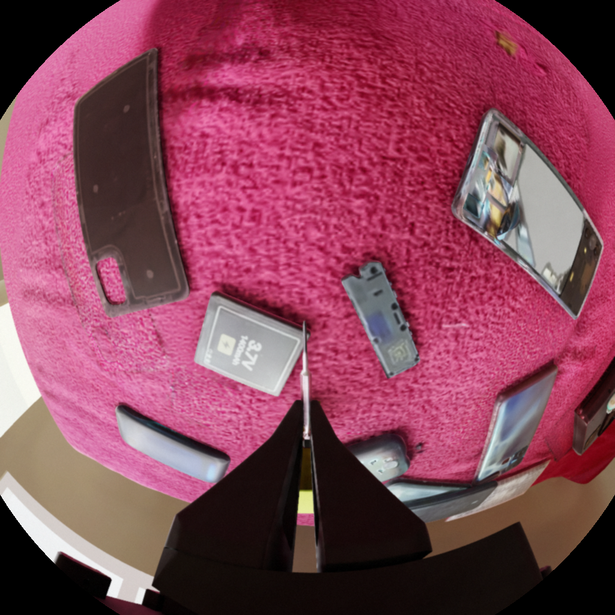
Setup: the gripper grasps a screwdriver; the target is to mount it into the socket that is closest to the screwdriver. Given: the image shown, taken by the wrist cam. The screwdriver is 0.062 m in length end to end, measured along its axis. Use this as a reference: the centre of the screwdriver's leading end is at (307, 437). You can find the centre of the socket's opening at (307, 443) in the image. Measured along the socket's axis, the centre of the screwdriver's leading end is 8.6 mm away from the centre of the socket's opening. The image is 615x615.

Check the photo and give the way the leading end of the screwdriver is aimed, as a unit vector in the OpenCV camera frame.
[0.02, 0.93, 0.36]
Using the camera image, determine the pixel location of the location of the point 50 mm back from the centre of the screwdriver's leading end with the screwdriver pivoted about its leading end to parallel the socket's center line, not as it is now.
(304, 350)
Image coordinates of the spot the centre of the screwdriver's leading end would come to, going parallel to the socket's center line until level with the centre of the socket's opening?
(307, 447)
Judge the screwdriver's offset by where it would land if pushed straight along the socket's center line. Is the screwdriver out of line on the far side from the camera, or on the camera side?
On the camera side, 2.6 mm.
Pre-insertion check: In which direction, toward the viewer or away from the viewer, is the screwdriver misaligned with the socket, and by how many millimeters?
Toward the viewer, 2.6 mm
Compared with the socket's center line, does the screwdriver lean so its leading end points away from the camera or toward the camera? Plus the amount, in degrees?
0°
